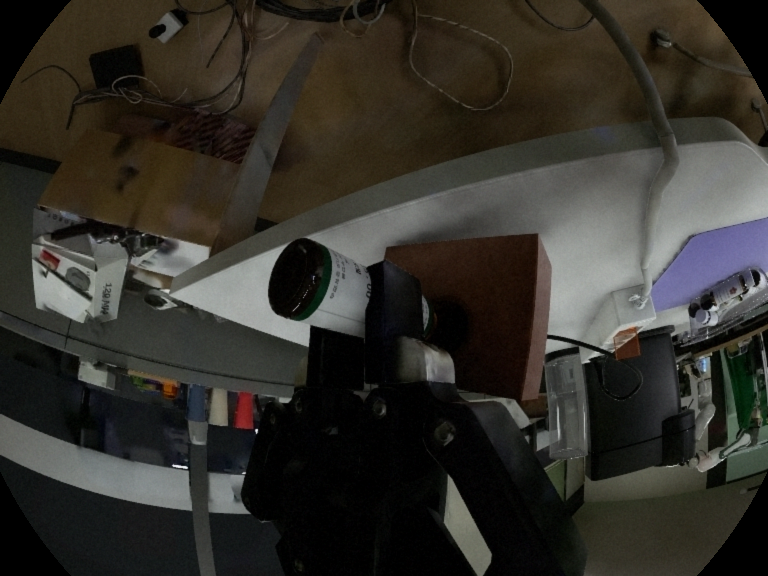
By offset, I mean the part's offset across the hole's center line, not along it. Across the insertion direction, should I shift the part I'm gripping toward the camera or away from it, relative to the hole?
I should shift it toward the camera.
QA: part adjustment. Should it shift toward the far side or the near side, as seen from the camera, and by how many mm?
Near side, 4.6 mm
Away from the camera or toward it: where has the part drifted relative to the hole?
Away from it
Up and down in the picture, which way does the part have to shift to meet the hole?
Up
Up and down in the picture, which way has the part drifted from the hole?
Down
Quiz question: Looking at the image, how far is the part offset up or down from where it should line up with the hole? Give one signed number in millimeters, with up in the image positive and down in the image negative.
-2.1 mm
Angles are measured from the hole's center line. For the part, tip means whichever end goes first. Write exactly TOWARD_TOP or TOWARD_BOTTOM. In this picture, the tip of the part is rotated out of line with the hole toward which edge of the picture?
TOWARD_TOP
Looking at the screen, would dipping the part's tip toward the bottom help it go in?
Yes
